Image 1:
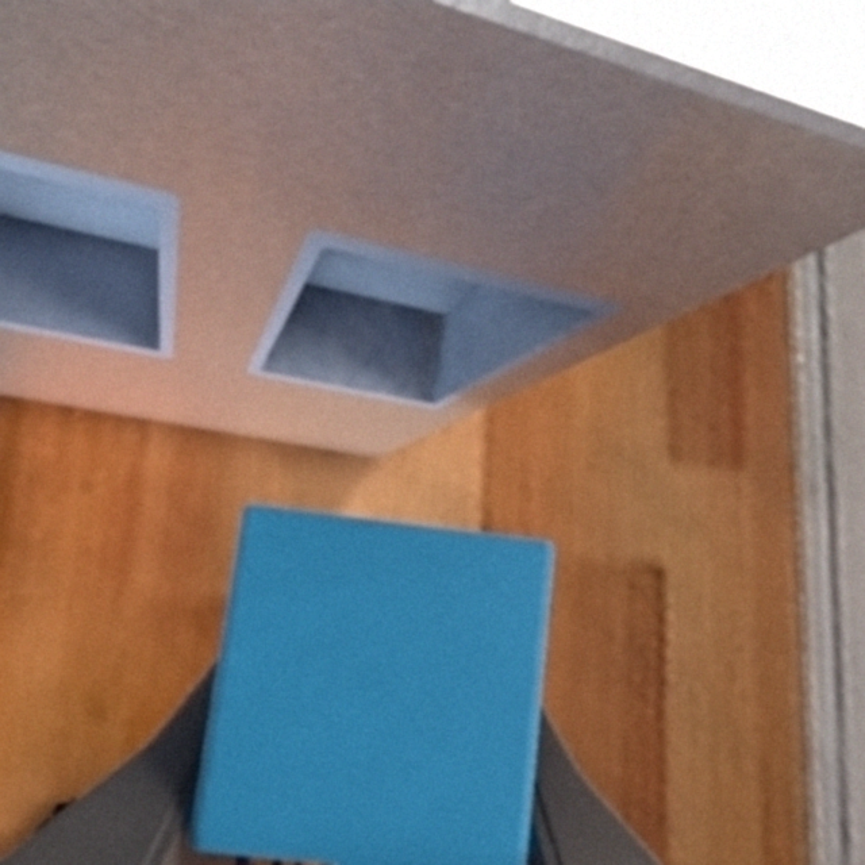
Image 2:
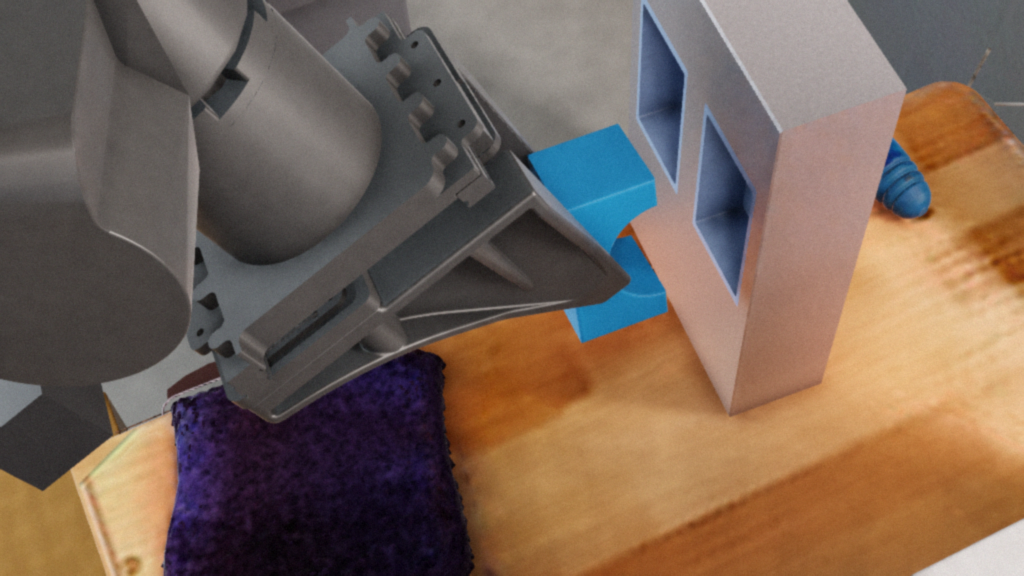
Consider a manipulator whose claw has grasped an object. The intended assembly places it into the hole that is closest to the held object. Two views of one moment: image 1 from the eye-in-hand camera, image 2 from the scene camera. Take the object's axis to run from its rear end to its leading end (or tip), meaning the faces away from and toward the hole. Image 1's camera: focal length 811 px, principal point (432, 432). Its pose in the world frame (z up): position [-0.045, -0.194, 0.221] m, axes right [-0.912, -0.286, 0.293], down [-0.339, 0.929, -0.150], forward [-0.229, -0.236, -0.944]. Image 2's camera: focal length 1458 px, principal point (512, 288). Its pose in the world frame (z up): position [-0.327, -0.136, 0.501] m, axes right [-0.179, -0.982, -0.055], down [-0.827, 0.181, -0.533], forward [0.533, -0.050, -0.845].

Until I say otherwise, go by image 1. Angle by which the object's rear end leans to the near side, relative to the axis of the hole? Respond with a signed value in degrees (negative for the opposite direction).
-1
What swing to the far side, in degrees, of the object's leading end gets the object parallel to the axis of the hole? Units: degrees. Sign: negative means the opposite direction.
1
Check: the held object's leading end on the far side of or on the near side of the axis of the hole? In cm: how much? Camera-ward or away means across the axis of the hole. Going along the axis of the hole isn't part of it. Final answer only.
1.0 cm to the near side
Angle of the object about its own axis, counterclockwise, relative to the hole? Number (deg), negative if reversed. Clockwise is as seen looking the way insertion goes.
14
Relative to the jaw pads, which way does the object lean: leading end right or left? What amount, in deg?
1° right
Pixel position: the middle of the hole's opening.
(394, 347)
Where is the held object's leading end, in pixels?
(392, 536)
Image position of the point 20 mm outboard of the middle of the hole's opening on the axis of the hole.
(376, 478)
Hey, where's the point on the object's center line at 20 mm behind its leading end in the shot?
(372, 694)
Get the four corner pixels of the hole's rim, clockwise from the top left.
(323, 245), (596, 311), (434, 404), (259, 370)
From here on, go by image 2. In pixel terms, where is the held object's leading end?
(643, 219)
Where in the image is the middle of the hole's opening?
(721, 208)
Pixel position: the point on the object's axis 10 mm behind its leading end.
(614, 230)
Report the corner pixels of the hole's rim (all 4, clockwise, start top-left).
(706, 113), (752, 193), (735, 297), (695, 222)
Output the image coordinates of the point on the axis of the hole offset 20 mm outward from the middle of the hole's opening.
(665, 228)
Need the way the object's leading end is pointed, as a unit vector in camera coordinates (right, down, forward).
[0.93, -0.33, 0.14]
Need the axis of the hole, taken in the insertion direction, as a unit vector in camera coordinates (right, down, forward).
[0.93, -0.33, 0.14]
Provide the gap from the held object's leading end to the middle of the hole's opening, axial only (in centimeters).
2.9
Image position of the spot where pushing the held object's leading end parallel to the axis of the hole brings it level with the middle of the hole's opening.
(725, 191)
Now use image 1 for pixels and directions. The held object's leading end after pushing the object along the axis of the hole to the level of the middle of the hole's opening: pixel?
(419, 328)
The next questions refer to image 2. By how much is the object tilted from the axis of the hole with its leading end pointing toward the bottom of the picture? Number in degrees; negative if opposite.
-1
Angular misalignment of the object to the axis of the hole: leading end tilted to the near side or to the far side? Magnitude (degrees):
0°
